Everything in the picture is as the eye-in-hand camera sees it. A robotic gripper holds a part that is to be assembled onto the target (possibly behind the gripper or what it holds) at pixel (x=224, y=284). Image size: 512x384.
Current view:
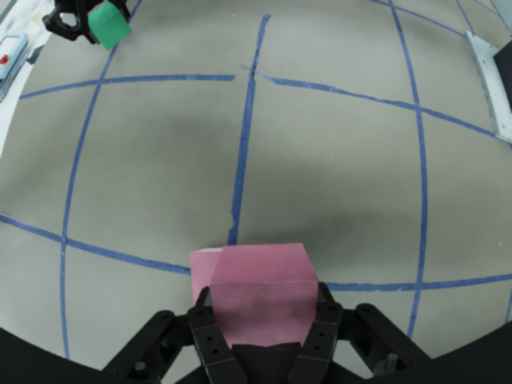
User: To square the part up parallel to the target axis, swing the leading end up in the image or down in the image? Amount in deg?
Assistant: Down, 18 degrees

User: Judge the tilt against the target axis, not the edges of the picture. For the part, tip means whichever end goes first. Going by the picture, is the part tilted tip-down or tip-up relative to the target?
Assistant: tip-up

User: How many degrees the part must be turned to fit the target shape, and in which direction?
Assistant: 2° counterclockwise

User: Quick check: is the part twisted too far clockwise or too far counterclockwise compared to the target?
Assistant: clockwise

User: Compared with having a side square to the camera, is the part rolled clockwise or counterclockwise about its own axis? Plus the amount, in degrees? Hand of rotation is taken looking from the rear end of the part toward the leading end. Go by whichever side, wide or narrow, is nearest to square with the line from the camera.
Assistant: 0 degrees

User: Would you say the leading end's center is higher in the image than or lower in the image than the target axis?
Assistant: Higher

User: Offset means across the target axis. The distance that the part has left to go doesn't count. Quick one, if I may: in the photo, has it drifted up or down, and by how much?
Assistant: Up, 9.8 mm

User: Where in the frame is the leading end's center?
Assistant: [263, 278]

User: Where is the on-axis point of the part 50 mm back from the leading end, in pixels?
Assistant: [265, 316]

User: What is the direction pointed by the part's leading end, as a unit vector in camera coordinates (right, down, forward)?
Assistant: [0.01, -0.15, 0.99]

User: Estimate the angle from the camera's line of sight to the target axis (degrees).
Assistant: 15 degrees

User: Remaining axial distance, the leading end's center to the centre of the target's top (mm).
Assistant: Unclear from nearly end-on: probably 11 to 34 mm. A look from the side would help.

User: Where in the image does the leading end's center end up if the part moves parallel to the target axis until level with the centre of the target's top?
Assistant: [263, 274]
